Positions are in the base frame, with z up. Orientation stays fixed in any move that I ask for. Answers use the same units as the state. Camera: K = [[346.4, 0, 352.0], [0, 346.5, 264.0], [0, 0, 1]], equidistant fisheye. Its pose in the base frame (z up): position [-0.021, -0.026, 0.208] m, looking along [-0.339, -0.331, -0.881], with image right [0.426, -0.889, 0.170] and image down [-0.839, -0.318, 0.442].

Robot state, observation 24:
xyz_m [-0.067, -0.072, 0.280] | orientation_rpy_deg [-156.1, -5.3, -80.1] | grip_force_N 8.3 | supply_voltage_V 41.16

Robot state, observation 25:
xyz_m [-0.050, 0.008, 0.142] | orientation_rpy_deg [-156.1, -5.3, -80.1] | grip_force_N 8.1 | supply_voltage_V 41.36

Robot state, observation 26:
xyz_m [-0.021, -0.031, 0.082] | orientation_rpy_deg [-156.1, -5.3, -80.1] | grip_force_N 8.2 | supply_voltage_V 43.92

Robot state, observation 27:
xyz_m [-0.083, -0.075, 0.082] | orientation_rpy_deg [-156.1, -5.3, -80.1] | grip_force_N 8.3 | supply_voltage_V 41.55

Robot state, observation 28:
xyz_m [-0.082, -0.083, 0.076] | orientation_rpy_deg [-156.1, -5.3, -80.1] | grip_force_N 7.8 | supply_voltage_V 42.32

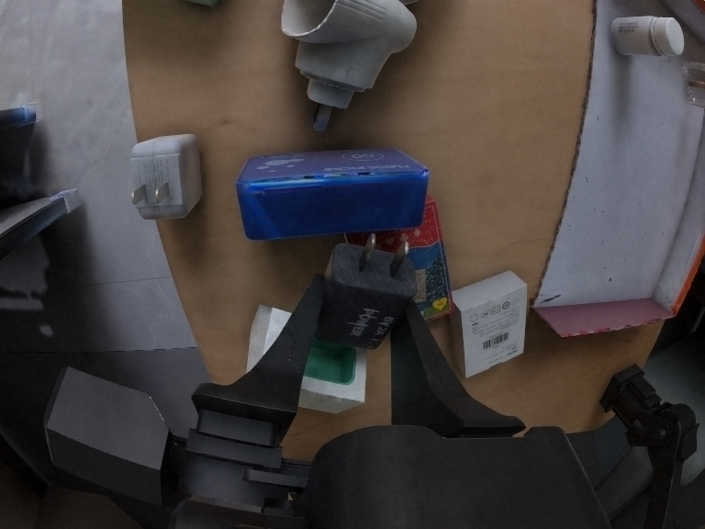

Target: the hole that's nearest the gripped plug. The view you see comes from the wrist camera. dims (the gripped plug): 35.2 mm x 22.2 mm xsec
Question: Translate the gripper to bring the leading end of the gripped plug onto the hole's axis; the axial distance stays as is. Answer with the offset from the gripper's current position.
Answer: [-0.004, 0.002, 0.007]
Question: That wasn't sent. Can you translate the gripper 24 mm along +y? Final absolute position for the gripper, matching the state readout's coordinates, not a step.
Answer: [-0.082, -0.059, 0.076]
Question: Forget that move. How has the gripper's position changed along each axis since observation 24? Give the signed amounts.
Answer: [-0.015, -0.011, -0.204]
